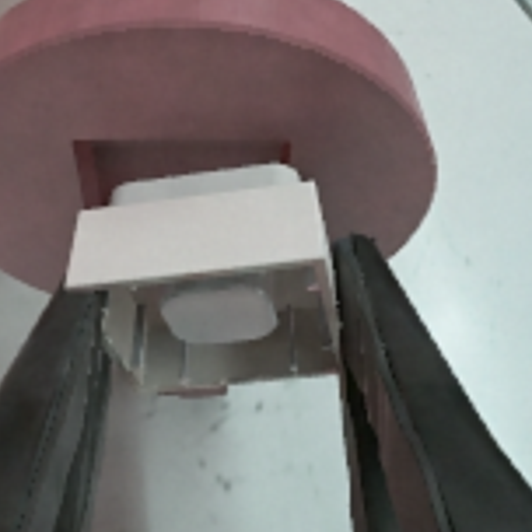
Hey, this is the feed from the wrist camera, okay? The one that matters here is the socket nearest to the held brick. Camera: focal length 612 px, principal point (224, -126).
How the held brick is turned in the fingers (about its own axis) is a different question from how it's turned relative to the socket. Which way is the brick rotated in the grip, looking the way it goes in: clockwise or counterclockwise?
counterclockwise

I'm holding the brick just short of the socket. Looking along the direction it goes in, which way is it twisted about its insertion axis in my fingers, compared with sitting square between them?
Counterclockwise

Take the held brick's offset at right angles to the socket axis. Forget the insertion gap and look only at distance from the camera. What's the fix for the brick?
Move it away from the camera.

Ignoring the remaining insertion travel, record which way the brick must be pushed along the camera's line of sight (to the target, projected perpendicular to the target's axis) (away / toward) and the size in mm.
Away, 5 mm

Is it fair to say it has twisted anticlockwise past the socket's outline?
Yes

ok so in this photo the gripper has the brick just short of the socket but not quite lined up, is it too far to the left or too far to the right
too far to the right

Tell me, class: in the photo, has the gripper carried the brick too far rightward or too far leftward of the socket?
It has carried it too far rightward.

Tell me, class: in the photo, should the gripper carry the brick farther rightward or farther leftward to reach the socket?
It should carry it farther leftward.
